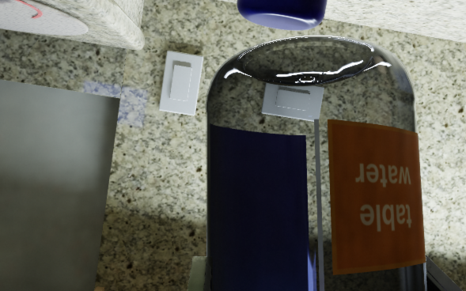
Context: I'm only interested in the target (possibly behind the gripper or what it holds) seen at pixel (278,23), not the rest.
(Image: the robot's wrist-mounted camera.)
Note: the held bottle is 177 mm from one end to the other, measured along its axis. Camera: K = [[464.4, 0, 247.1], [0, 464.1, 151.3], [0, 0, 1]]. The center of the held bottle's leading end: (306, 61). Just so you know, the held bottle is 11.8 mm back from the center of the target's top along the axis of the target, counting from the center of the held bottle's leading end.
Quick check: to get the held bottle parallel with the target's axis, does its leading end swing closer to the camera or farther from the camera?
closer
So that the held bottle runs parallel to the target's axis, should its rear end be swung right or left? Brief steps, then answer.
Leading end at (306, 61)
50 mm back along its center line: (310, 207)
If it were straight, that would be at (283, 203)
The difference has a component of 25.8 px right
At about 2.94 px/mm, that's 25.8 / 2.94 = 8.8 mm
Its rear end leans asin(8.8 / 50) = 10° that way, so its leading end points left
So: left
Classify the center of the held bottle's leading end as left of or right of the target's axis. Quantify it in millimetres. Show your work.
Leading end at (306, 61), target at (278, 23)
Gap along the axis ≈ 11.8 mm
Pushed straight on, it lands at (312, 27)
Its miss has a component of 34.4 px right
Scale that way ≈ 2.9 px/mm
Offset = 34.4 / 2.9 = 11.9 mm
So: right, 11.9 mm
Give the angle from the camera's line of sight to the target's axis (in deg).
78°
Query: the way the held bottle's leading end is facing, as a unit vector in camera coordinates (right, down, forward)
[-0.01, -0.99, 0.12]
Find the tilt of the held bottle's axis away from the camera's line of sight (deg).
72°
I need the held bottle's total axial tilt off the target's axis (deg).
15°
